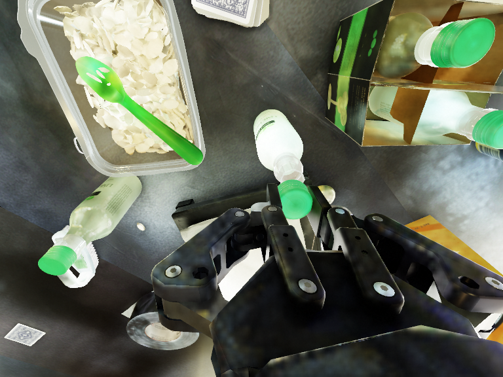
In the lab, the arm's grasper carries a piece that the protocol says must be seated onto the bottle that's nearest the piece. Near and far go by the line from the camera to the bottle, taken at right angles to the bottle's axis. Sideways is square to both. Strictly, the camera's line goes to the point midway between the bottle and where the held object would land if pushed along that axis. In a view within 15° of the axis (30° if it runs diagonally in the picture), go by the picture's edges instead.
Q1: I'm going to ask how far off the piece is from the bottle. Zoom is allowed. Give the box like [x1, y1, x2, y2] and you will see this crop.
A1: [230, 140, 330, 240]
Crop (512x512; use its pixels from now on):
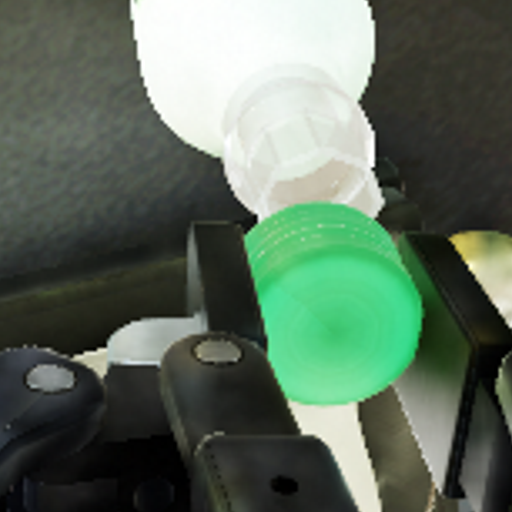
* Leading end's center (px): (311, 275)
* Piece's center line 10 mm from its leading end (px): (323, 306)
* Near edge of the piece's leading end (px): (283, 204)
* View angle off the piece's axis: 27.4°
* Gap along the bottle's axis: 12 mm
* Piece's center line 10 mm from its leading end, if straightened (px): (324, 312)
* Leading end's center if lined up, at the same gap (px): (334, 242)
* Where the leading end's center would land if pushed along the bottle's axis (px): (297, 236)
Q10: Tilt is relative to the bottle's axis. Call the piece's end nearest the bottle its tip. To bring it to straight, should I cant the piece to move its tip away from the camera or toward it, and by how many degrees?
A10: Tip toward the camera, 6.6°
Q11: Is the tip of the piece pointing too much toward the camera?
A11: No
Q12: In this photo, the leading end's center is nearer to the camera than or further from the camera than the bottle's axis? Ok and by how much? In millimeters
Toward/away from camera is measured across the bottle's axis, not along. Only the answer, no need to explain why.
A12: 4 mm further
